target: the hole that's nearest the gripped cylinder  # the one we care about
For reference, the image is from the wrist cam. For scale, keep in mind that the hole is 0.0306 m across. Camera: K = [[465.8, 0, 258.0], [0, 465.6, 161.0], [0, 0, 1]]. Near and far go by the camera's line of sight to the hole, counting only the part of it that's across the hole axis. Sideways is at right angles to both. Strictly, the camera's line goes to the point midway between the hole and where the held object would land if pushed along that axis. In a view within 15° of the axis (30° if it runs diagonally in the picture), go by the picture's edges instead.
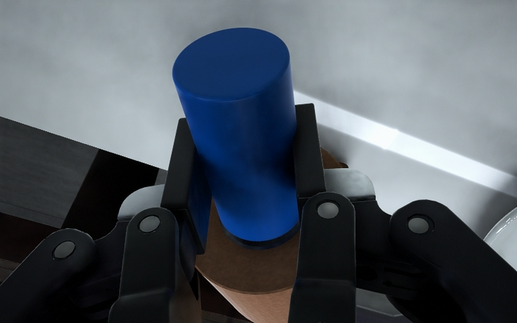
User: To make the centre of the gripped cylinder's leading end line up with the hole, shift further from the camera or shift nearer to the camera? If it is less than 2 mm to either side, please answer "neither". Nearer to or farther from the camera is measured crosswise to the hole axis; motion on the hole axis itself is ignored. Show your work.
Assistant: Leading end at (261, 205), hole at (263, 206)
Gap along the axis ≈ 5.4 mm
Pushed straight in, it lands at (265, 212)
Its miss has a component of 6.1 px nearer to the camera
Scale that way ≈ 2.43 px/mm
Offset = 6.1 / 2.43 = 2.5 mm
Answer: Further
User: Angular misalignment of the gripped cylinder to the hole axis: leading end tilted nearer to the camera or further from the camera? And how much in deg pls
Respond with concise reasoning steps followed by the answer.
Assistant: Leading end at (261, 205)
50 mm back along its center line: (236, 92)
If it were straight, that would be at (214, 114)
The difference has a component of 11.3 px further from the camera
At about 2.76 px/mm, that's 11.3 / 2.76 = 4.1 mm
Its tail end leans asin(4.1 / 50) = 5° that way, so its leading end points nearer to the camera
Answer: Nearer, 5°
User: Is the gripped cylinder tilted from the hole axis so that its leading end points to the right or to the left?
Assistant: Left
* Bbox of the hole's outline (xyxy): [222, 169, 305, 246]
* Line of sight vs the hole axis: 31°
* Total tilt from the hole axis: 10°
